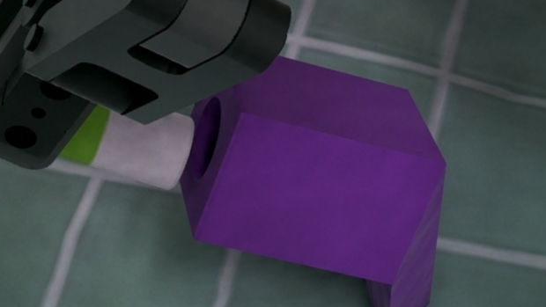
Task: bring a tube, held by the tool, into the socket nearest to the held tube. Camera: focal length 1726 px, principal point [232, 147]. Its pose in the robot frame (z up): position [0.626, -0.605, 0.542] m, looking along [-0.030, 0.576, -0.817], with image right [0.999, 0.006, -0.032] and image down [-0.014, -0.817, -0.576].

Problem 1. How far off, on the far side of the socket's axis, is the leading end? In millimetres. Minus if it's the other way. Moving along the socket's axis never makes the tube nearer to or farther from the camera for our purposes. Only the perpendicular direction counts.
+4.5
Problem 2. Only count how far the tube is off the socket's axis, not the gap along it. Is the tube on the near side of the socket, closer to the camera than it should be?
No
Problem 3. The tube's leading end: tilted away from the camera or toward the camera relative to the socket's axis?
toward
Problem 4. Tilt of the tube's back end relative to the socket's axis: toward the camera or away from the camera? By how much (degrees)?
away, 3°
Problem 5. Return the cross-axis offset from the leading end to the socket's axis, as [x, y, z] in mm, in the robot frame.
[2.5, 0.9, 5.8]
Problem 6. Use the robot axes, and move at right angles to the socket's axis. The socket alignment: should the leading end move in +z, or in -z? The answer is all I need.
+z
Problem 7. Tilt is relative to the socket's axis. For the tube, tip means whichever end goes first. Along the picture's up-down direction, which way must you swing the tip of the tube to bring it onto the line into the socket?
Upward
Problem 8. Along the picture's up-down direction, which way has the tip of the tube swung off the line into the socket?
Downward
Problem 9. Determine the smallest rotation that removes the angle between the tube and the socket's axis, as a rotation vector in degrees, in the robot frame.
[2, 0, 4]
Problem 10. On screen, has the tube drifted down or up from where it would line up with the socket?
Down
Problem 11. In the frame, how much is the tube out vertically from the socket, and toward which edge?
4.5 mm, toward the bottom edge
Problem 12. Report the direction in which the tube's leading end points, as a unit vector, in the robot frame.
[0.92, -0.10, -0.39]
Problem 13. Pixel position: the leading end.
[182, 154]
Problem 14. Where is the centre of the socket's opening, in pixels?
[205, 138]
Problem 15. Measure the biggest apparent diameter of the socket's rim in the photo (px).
86 px
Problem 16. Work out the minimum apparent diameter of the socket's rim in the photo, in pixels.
23 px
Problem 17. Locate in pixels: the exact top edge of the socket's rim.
[215, 96]
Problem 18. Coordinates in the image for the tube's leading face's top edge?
[193, 118]
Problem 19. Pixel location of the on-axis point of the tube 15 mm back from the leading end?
[116, 133]
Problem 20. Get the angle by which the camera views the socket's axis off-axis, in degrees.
75°
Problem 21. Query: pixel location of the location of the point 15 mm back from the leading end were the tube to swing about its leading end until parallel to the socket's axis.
[115, 138]
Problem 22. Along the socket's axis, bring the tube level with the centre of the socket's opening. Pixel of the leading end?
[195, 157]
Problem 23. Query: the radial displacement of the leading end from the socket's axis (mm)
6.3 mm
